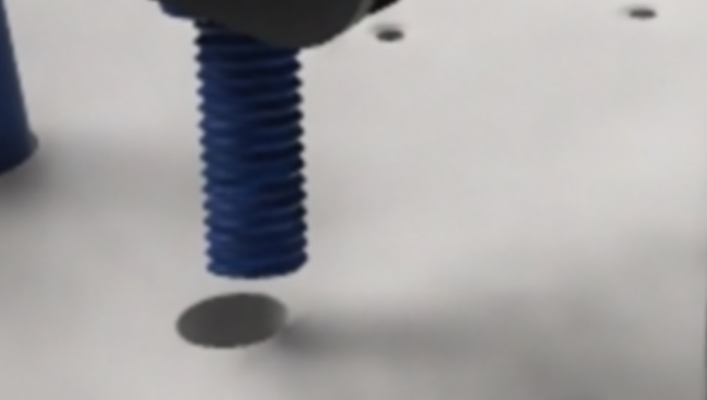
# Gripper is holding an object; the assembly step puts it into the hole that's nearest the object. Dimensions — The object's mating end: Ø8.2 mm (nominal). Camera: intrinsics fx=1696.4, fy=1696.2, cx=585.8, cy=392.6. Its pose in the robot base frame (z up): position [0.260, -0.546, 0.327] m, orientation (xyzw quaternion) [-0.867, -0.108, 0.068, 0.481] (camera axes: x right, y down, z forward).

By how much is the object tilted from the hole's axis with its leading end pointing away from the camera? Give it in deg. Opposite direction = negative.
-12.0

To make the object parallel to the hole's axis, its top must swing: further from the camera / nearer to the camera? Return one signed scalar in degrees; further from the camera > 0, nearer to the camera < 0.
-12.0

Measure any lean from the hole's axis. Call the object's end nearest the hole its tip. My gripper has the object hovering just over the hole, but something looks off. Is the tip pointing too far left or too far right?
Too far left.

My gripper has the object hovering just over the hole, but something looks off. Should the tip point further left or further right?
Further right.

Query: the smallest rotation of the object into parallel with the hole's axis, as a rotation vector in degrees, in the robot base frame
[13, 1, 0]

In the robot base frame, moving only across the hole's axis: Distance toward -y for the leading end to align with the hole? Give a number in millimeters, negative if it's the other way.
0.3

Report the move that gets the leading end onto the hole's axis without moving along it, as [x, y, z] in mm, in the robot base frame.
[-2.7, -0.3, 0.0]

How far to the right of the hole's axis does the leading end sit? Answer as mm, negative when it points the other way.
2.5

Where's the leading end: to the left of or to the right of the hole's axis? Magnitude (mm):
2.5 mm right

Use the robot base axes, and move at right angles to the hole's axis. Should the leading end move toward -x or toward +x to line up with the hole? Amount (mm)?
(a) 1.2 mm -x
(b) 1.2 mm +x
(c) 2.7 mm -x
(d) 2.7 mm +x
c
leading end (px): (257,266)
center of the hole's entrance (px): (233,319)
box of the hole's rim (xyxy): [178, 292, 288, 346]
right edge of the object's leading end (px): (309,264)
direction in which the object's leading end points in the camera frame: [-0.02, 0.94, 0.33]
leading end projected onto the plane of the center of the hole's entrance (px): (264,320)
